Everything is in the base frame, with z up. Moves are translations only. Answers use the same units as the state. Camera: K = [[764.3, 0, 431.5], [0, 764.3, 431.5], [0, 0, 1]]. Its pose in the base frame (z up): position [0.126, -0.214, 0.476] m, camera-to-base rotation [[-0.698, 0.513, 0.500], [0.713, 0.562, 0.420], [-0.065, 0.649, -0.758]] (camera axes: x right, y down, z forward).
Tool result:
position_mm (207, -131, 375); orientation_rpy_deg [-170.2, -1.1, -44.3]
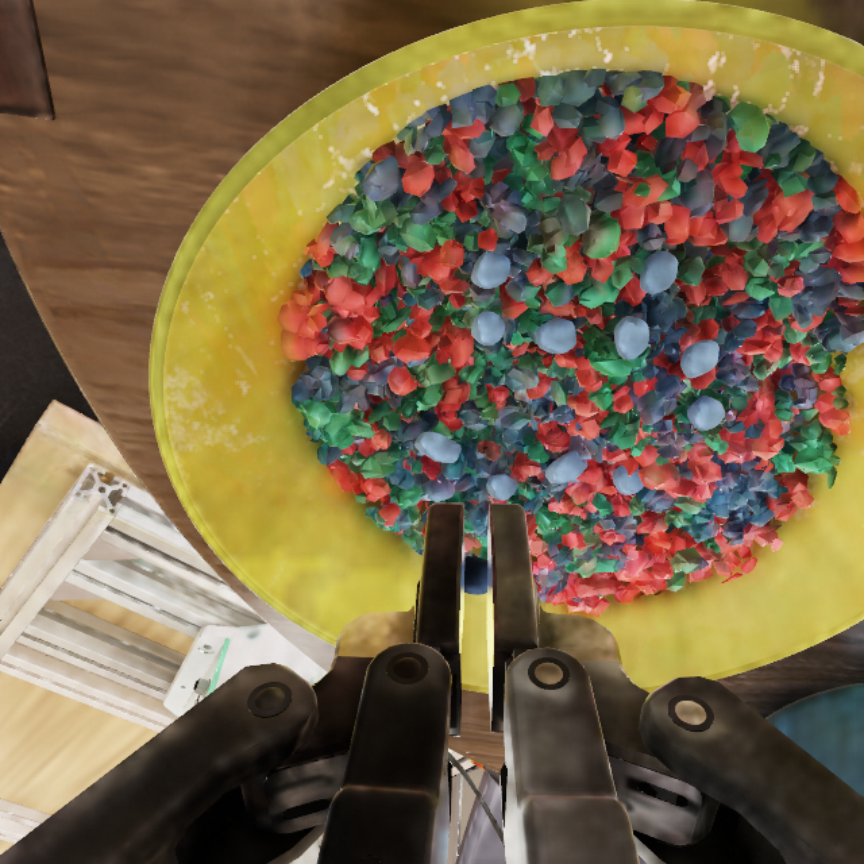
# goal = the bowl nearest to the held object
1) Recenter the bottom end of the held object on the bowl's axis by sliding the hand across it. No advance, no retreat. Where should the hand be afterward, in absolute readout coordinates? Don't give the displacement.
(186, -124, 375)
